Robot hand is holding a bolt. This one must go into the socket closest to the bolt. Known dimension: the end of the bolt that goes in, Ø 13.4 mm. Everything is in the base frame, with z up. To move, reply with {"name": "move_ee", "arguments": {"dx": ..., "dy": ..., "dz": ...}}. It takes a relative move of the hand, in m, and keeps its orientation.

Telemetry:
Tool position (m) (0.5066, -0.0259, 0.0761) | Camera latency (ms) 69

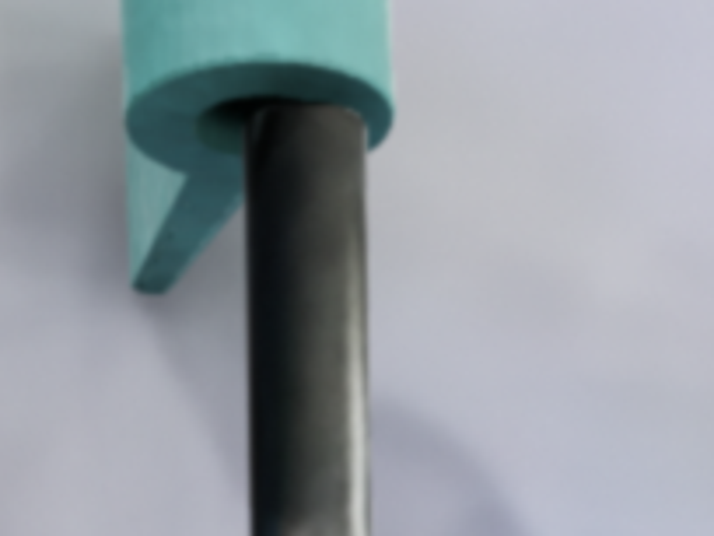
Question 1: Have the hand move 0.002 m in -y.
{"name": "move_ee", "arguments": {"dx": 0.0000, "dy": -0.0020, "dz": 0.0000}}
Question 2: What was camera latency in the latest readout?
69 ms
